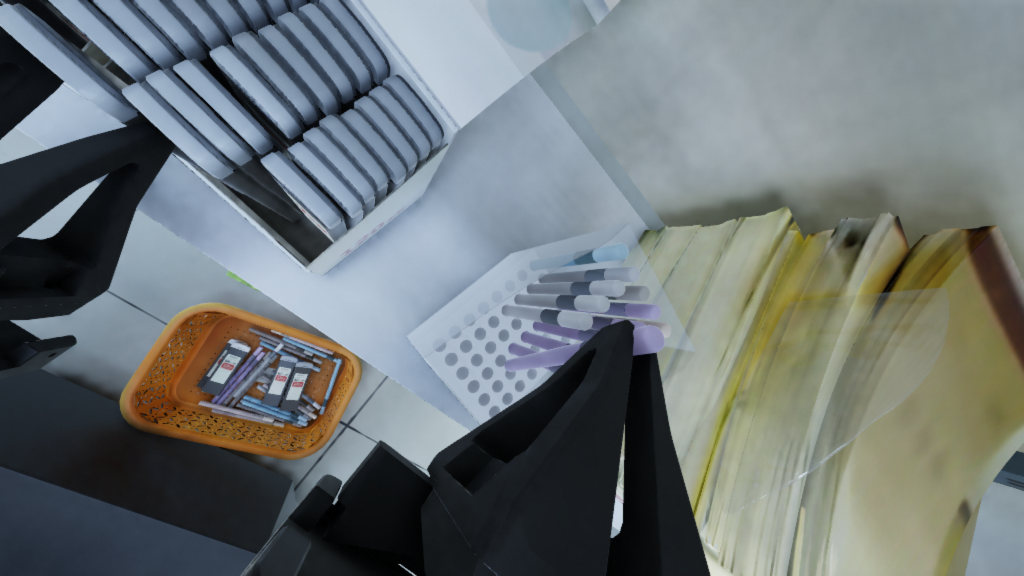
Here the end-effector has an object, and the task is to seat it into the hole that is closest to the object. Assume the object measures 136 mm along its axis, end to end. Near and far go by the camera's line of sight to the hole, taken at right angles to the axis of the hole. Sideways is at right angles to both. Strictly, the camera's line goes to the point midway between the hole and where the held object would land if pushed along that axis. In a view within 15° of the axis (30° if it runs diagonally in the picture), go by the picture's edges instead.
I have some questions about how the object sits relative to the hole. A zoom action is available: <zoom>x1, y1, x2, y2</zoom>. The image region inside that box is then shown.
<zoom>450, 320, 550, 420</zoom>
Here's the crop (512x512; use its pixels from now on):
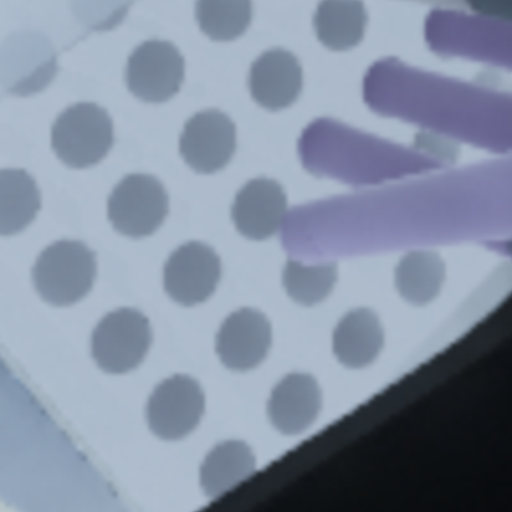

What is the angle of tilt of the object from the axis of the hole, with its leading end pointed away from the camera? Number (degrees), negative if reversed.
12.2

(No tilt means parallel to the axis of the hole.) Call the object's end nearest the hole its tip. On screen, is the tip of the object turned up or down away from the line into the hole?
down

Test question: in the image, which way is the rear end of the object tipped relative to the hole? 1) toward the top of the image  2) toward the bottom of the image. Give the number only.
1

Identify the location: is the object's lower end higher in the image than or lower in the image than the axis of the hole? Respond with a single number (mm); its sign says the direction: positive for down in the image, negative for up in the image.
0.2
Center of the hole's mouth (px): (261, 209)
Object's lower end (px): (303, 233)
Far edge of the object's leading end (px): (329, 246)
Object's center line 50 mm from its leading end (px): (457, 205)
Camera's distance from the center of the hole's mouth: 23.5 cm
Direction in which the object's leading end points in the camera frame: [-0.35, 0.30, 0.89]
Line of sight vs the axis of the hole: 26.8°
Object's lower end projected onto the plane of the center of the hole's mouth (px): (261, 211)
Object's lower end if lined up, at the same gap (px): (303, 231)
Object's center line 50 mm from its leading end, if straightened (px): (493, 336)
